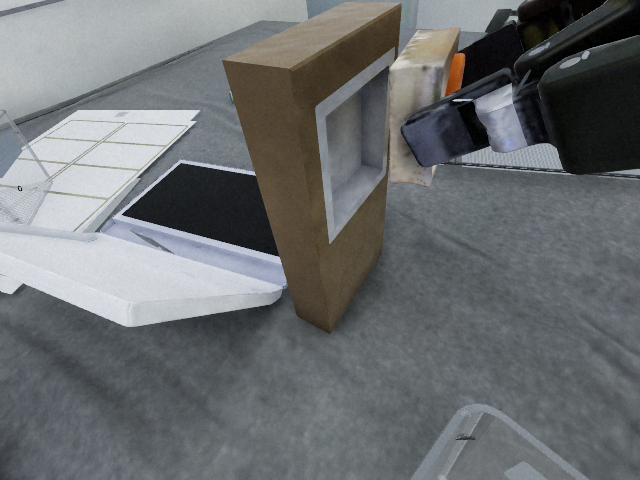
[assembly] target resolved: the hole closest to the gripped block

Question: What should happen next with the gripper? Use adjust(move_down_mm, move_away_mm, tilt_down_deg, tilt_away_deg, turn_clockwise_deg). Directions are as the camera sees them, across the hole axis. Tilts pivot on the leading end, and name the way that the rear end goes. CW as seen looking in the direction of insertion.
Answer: adjust(20.9, -17.2, 8, -6, 0)
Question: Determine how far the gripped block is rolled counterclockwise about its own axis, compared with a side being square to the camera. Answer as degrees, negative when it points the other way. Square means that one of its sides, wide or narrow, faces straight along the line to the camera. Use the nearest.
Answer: 24
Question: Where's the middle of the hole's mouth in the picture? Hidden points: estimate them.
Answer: (360, 150)
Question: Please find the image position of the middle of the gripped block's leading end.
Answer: (402, 108)
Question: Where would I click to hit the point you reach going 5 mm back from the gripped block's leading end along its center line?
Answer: (413, 108)
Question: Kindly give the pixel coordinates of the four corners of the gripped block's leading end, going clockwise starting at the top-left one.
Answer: (416, 29), (411, 134), (389, 183), (388, 68)
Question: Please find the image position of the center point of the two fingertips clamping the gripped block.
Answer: (421, 117)
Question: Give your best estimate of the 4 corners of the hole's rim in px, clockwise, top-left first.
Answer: (325, 116), (389, 64), (382, 170), (334, 229)
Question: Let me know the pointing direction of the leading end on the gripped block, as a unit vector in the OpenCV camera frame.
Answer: [-0.90, -0.18, 0.39]
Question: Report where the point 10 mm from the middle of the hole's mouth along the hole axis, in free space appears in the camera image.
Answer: (381, 155)
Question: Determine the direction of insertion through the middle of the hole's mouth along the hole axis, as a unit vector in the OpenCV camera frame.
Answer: [-0.84, -0.34, 0.43]
